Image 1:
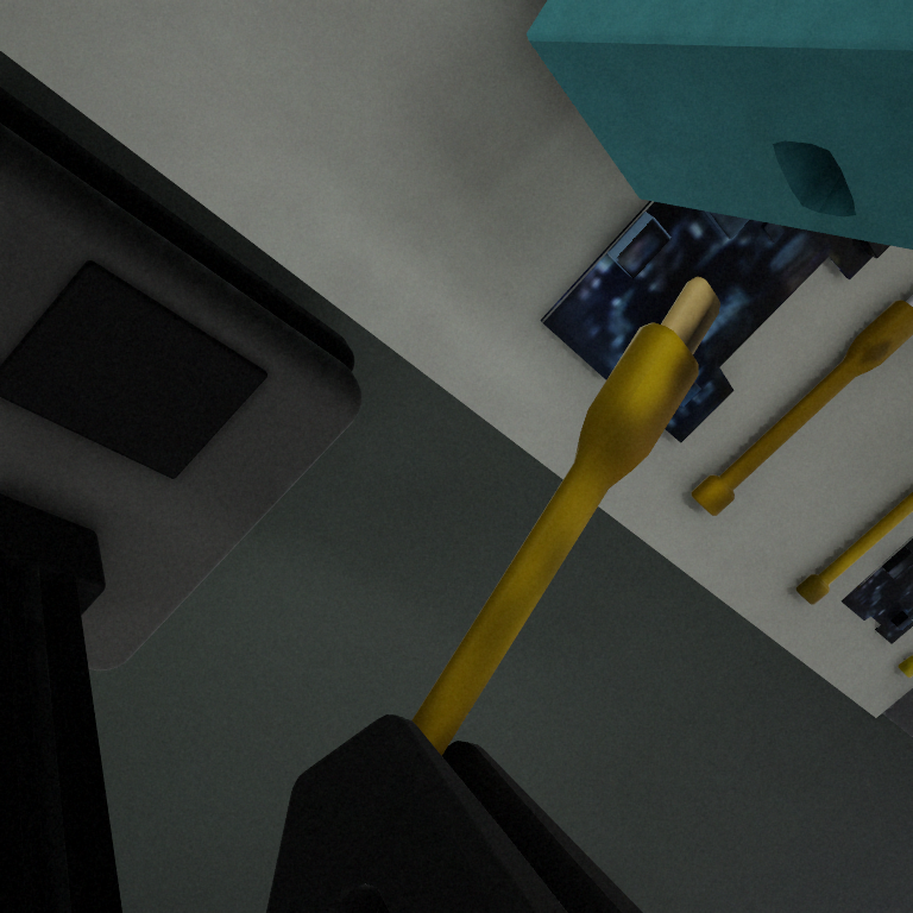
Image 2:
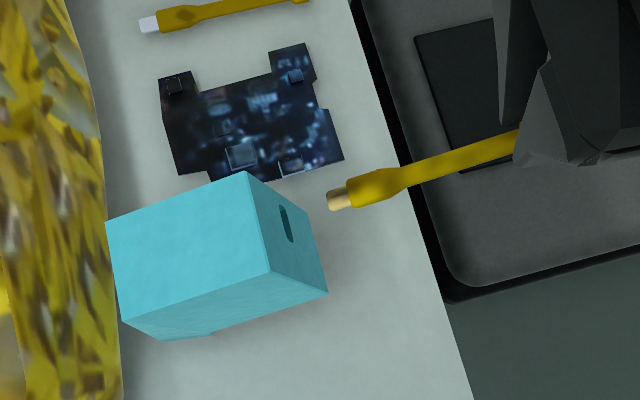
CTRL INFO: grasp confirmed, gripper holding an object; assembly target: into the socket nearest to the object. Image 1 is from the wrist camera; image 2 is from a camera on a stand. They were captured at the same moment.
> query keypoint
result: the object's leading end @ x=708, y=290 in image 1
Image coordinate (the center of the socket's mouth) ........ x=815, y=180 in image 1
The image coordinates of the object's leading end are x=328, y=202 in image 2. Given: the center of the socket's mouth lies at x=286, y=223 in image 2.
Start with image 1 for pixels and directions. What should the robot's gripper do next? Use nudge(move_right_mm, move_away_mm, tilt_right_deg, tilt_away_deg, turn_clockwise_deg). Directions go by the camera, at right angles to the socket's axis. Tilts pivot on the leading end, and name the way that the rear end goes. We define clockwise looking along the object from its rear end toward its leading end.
nudge(3.5, -7.6, 1, 1, 0)
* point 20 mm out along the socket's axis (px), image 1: x=712, y=348
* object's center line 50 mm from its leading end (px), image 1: x=461, y=683
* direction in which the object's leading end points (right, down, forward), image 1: [0.54, -0.84, 0.06]
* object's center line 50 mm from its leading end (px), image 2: x=489, y=149
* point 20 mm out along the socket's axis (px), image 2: x=349, y=201
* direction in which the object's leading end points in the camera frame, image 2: [-0.93, 0.30, 0.22]
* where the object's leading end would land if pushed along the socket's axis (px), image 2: x=290, y=215
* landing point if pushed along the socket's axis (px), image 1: x=765, y=195
